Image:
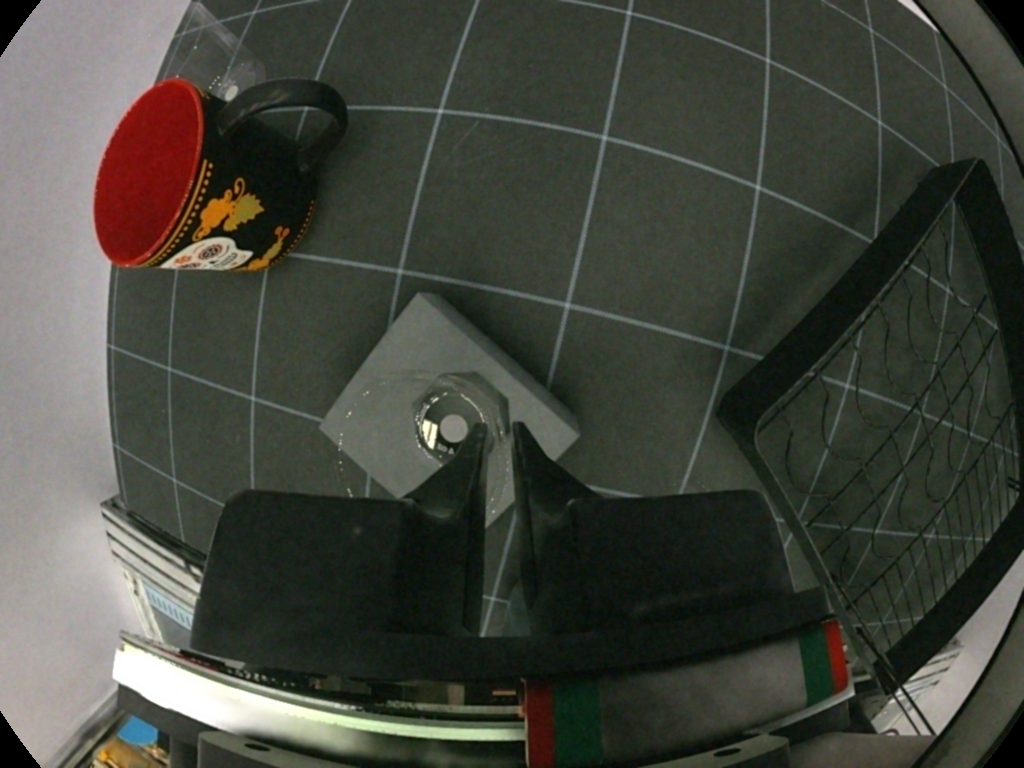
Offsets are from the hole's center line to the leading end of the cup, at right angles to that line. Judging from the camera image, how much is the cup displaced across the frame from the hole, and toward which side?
0.8 mm toward the left
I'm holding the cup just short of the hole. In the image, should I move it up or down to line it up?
up
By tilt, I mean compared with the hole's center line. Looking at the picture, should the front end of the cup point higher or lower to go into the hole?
higher
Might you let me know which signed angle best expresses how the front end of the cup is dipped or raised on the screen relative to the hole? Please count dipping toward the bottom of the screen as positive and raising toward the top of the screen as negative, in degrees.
+7°
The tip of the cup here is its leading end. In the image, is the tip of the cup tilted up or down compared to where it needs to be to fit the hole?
down
